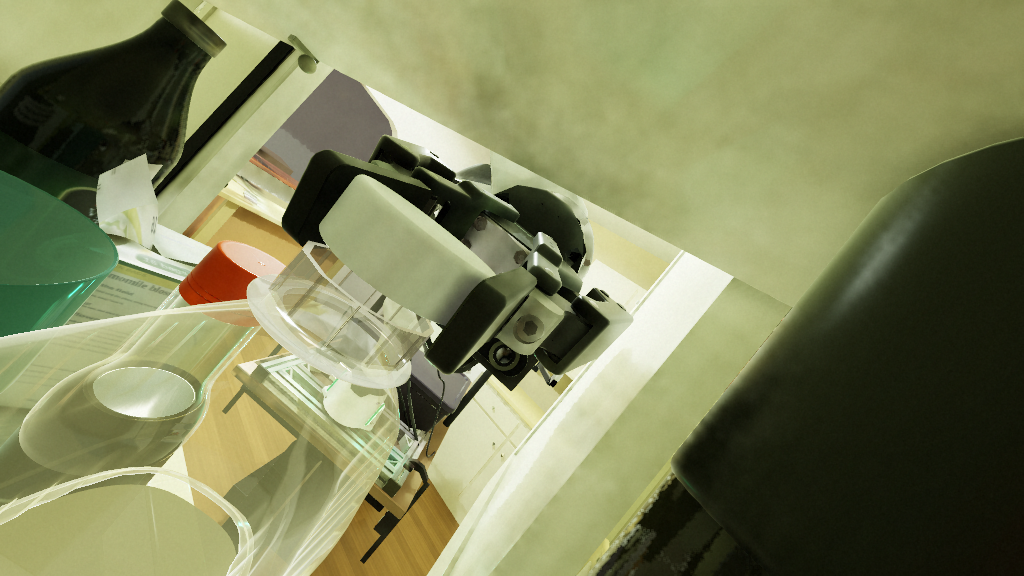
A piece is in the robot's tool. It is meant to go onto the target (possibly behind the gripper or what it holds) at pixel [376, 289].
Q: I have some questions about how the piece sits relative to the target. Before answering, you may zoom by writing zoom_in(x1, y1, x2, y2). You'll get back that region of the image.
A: zoom_in(250, 160, 540, 450)
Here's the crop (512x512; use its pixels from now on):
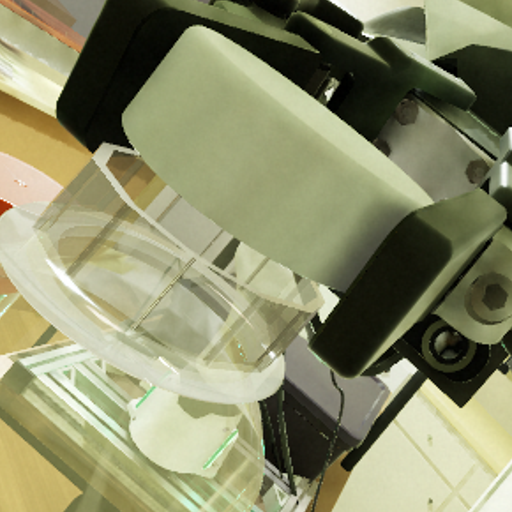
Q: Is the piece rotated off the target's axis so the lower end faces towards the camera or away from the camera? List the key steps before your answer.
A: If it were straight, the piece would be seen about 81° from end-on
It's seen about 75° from end-on
Its top leans 81 - 75 = 6° towards the camera, so its lower end points away from the camera
=> away
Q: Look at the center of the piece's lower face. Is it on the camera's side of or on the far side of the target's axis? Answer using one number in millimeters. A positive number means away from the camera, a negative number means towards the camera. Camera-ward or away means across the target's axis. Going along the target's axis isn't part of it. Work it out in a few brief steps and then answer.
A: Lower end at [270, 201], target at [222, 228]
Gap along the axis ≈ 6.6 mm
Pushed straight on, it lands at [239, 238]
Its miss has a component of 1.9 px away from the camera
Scale that way ≈ 1.79 px/mm
Offset = 1.9 / 1.79 = 1.1 mm
=> 1.1
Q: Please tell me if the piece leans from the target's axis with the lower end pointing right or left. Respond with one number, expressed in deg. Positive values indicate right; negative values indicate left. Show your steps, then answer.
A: Lower end at [270, 201]
10 mm back along its center line: [314, 145]
If it were straight, that would be at [317, 147]
The difference has a component of 3.8 px left
At about 7.52 px/mm, that's 3.8 / 7.52 = 0.5 mm
Its top leans asin(0.5 / 10) = 3° that way, so its lower end points right
=> 3
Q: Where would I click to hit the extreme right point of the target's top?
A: [324, 301]
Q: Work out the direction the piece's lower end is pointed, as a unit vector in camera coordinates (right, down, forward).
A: [-0.63, 0.77, 0.08]
